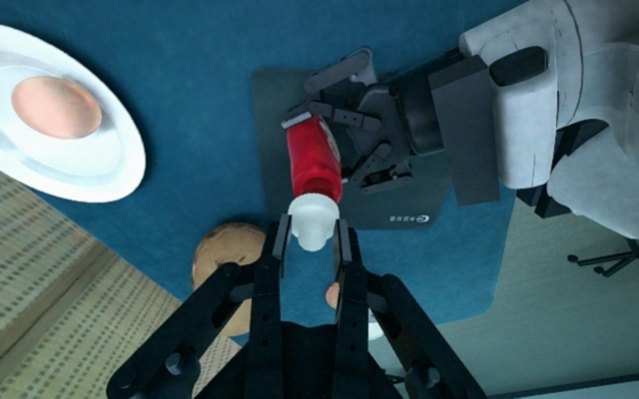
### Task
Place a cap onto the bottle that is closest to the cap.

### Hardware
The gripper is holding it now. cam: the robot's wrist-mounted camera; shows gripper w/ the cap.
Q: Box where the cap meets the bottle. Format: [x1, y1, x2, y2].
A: [270, 150, 380, 260]
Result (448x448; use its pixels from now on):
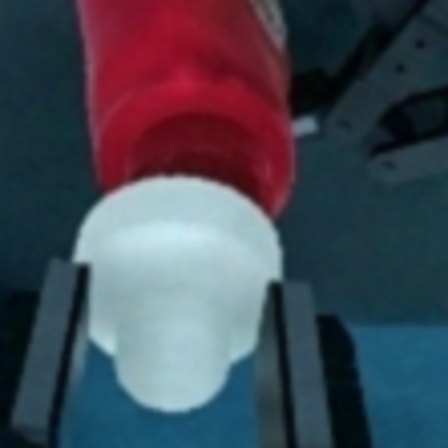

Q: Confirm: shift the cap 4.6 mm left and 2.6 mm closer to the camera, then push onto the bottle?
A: Not yet. That move goes the wrong way. Swing the cap's rear end 4° right and 3° closer to the camera, pivoting on its leading end. Move the cap 4.6 mm right and 2.6 mm closer to the camera. Then slide it straight on.
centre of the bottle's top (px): (199, 207)
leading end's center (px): (178, 256)
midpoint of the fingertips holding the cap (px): (174, 334)
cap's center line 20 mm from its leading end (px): (173, 333)
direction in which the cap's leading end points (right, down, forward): [0.02, -0.63, 0.78]
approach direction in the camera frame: [-0.05, -0.58, 0.81]
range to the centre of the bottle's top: 18.2 cm
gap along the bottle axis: 11.8 mm
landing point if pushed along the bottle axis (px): (177, 219)
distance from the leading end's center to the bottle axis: 5.3 mm
